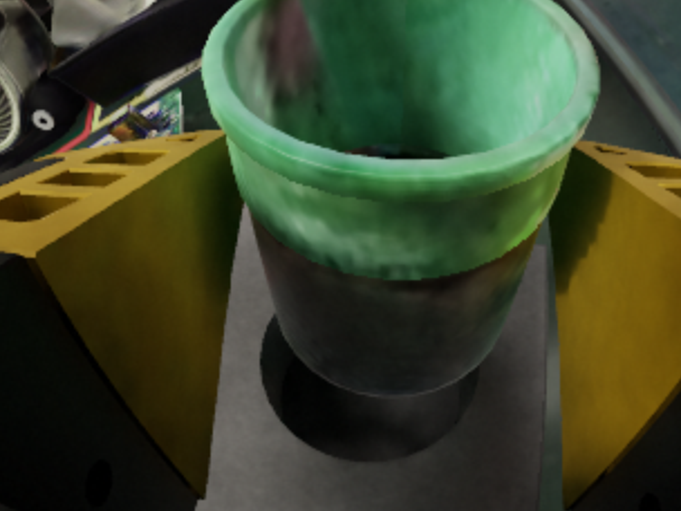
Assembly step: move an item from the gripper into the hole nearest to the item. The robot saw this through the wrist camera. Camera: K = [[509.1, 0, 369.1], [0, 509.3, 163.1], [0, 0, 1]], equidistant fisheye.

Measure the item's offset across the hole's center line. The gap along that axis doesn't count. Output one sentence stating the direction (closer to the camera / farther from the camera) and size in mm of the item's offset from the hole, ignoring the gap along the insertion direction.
The item is 10.1 mm farther from the camera.
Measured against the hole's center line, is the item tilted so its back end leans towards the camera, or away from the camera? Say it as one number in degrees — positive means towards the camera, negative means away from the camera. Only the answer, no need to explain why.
-0.2
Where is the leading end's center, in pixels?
(391, 288)
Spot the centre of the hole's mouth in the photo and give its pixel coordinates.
(369, 354)
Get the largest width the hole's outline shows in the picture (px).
219 px
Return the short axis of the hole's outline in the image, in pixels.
198 px
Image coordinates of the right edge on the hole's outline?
(479, 356)
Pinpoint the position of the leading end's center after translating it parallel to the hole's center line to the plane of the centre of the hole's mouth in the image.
(389, 321)
